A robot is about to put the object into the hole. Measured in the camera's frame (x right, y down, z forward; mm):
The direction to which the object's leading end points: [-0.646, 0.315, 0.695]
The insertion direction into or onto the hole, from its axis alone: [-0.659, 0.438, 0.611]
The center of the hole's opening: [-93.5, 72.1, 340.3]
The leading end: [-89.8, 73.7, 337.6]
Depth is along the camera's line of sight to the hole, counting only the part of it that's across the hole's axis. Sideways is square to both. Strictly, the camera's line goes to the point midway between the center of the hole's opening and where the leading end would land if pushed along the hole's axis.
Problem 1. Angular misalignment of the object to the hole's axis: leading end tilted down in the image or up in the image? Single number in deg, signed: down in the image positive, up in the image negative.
-6

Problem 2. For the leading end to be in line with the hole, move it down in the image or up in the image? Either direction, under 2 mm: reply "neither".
Up

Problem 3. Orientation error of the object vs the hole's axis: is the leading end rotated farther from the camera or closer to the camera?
Farther
